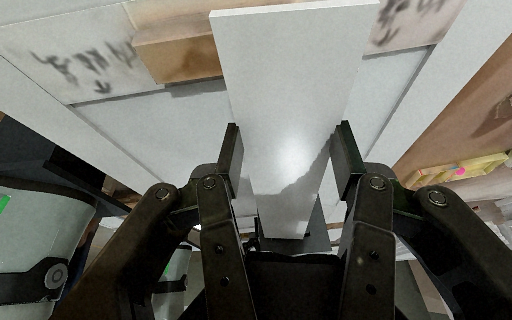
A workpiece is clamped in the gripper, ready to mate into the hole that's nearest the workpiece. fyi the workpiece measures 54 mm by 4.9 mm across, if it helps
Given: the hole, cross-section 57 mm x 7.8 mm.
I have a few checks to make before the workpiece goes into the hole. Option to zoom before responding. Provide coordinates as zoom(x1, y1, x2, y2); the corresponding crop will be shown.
zoom(230, 150, 340, 260)
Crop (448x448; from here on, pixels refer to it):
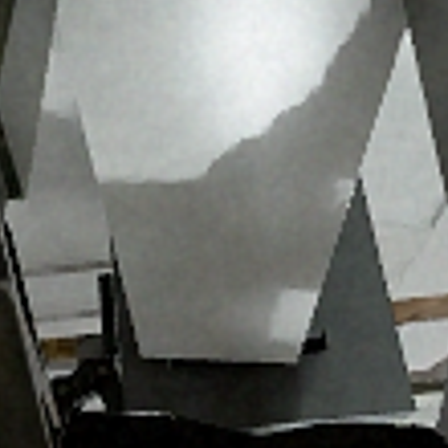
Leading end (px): (218, 353)
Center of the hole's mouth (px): (245, 348)
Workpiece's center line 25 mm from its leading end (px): (219, 333)
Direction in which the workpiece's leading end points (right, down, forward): [0.10, 0.55, 0.83]
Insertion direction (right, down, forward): [0.13, 0.49, 0.86]
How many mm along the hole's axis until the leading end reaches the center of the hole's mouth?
Can't tell exactly when looking along the axis: probably 0 to 13 mm. A side view would settle it.
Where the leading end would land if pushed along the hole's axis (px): (218, 356)
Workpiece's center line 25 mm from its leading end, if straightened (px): (216, 339)
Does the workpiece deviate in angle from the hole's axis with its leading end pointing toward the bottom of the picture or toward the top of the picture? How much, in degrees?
Down, 4 deg
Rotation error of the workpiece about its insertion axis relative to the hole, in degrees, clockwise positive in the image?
+8
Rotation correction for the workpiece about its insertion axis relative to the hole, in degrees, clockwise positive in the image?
-8
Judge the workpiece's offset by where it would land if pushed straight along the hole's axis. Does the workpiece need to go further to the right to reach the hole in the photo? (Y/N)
Y
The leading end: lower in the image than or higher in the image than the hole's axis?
Lower
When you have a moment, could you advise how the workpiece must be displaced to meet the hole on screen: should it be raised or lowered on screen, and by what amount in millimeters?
Raised, 2.7 mm
